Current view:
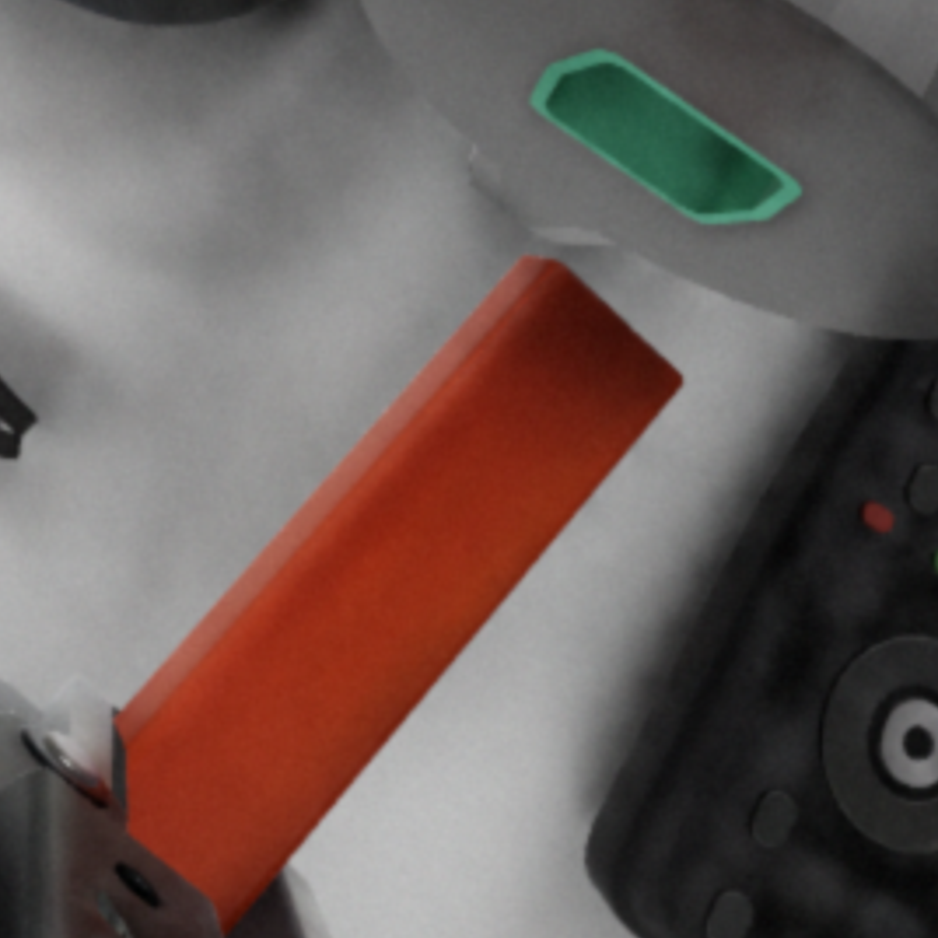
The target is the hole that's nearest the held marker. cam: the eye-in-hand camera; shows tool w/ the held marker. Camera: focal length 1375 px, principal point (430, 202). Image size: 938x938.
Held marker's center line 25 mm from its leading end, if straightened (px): (469, 538)
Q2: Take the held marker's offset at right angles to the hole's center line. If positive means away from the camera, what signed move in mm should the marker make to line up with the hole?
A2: -4.2 mm
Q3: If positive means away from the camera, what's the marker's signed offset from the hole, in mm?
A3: +4.2 mm
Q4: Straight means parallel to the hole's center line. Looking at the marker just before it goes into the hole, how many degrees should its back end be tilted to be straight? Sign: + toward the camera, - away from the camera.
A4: +2°
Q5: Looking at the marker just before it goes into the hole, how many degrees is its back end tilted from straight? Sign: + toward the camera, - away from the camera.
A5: -2°
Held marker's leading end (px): (597, 320)
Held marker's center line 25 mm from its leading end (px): (433, 511)
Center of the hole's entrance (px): (657, 143)
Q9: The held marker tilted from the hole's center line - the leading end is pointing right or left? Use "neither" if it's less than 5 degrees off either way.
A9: Right
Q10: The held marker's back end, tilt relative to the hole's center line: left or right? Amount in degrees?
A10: Left, 10 degrees
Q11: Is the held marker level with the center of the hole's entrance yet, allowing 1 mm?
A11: No
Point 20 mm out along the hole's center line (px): (559, 308)
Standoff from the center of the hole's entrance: 18.0 mm
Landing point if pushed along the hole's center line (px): (681, 175)
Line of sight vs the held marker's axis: 78 degrees
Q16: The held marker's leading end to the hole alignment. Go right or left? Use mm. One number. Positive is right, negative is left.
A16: -3.7
